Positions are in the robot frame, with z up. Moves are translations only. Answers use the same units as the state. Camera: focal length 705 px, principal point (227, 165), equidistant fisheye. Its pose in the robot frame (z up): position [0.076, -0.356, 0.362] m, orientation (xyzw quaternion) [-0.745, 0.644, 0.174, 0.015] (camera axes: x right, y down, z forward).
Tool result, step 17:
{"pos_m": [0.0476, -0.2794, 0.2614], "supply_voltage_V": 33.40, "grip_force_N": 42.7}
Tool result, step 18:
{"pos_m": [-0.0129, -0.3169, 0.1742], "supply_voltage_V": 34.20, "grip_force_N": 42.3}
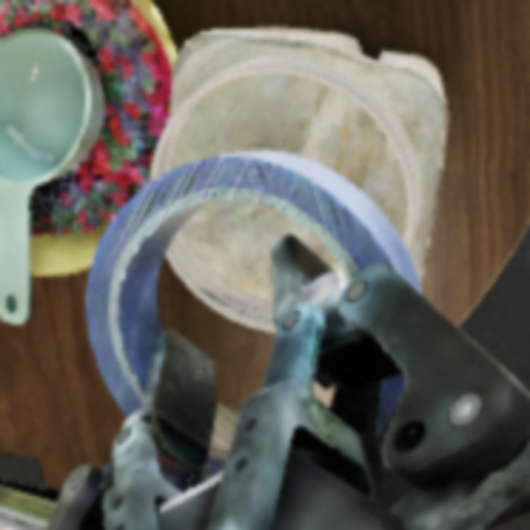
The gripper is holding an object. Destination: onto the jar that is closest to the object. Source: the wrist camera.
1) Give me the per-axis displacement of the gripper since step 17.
[-0.0605, -0.0375, -0.0872]
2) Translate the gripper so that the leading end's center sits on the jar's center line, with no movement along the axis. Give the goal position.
[0.0167, -0.3140, 0.1742]
